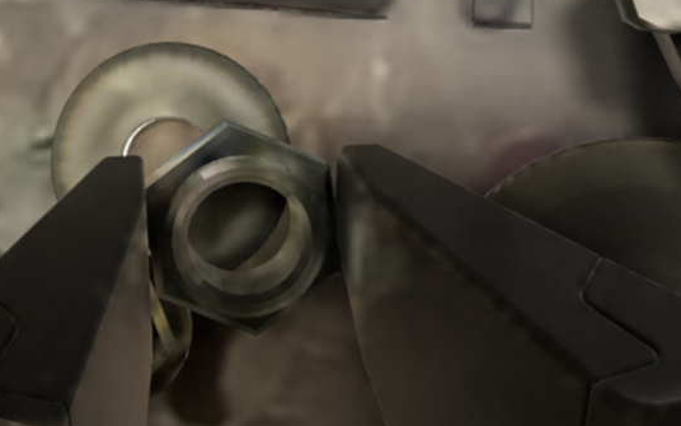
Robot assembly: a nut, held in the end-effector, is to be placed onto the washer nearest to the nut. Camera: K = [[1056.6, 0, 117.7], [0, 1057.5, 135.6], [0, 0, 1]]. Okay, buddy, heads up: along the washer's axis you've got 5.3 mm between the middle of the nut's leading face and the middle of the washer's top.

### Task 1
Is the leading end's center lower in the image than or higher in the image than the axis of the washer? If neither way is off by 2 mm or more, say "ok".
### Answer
lower

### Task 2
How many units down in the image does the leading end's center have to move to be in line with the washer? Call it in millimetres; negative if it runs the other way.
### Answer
-5

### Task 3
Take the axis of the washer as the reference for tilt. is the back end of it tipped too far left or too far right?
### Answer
right

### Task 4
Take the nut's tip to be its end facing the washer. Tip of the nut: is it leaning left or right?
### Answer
Left.

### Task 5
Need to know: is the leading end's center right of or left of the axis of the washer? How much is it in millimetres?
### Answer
9 mm right

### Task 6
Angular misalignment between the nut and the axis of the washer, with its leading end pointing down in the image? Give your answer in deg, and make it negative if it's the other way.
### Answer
-3

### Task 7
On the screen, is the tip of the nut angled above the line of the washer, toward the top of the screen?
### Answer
Yes
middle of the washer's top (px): (167, 164)
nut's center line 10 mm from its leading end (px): (245, 239)
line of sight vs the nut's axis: 13 deg
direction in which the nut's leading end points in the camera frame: [0.03, -0.13, 0.99]
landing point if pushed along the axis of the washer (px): (242, 212)
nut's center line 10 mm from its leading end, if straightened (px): (226, 233)
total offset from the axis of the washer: 10 mm
